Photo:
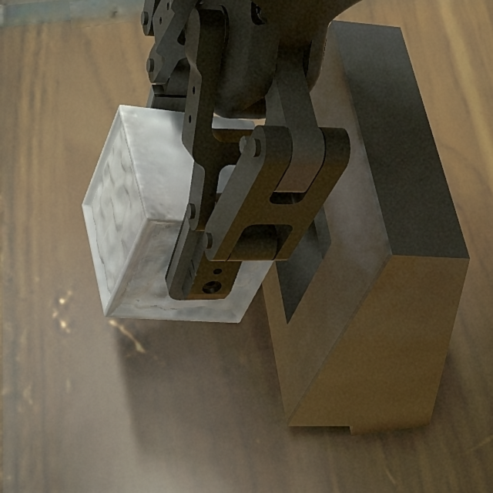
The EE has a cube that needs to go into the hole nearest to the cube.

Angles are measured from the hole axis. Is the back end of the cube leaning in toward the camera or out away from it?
toward
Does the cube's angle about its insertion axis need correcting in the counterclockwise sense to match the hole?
No.
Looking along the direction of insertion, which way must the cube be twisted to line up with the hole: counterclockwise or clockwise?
clockwise
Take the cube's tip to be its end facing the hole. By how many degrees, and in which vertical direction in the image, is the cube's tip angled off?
2° down
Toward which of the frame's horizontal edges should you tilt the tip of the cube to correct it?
Toward the top edge
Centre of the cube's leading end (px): [247, 221]
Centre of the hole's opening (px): [295, 223]
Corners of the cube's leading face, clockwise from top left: [255, 120], [294, 229], [240, 323], [208, 215]
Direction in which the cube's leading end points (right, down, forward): [0.90, 0.07, 0.42]
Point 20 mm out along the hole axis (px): [243, 221]
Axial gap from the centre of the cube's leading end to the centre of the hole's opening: 0.018 m
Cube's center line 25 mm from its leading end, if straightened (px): [180, 218]
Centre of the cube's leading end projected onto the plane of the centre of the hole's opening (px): [295, 224]
